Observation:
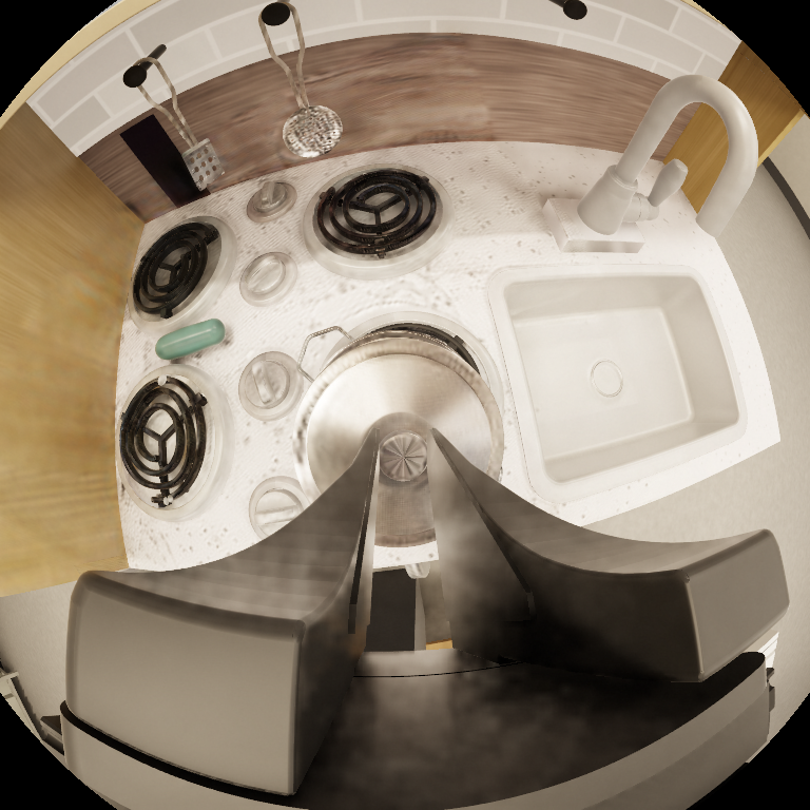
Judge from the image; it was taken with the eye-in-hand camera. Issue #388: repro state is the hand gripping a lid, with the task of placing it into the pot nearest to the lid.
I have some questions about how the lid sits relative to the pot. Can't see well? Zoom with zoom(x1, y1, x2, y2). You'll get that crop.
zoom(150, 240, 590, 680)
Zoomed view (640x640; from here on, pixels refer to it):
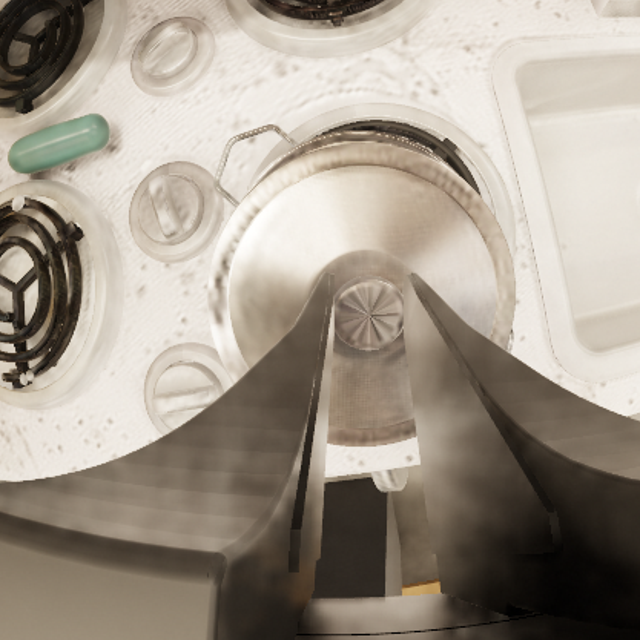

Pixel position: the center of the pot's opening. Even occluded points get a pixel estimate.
(355, 256)

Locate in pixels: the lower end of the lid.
(364, 303)

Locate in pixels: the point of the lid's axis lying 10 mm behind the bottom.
(367, 309)

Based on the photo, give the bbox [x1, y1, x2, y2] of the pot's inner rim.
[230, 135, 485, 386]

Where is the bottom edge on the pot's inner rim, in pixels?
(355, 389)

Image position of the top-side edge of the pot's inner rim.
(356, 134)

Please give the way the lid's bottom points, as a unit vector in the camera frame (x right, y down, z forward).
[-0.08, -0.06, 0.99]

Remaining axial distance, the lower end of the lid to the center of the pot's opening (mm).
Unclear when looking along the axis: about 18 to 37 mm. A look from the side would help.

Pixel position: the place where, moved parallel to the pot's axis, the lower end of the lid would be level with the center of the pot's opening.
(369, 308)

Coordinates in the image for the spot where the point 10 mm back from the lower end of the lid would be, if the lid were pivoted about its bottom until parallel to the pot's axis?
(362, 301)

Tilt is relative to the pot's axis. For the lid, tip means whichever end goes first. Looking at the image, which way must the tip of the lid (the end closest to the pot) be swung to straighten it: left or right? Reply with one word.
right

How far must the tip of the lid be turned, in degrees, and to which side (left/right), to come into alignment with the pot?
7 degrees, right

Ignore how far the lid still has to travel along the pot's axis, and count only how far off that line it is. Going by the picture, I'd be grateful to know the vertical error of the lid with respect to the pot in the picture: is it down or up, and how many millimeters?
Down, 19.2 mm

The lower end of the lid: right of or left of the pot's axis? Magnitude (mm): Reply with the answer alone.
5.3 mm right

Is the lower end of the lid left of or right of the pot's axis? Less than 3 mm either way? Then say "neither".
right

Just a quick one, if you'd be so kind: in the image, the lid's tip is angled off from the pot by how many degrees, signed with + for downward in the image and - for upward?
-14°

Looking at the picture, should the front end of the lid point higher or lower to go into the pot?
lower
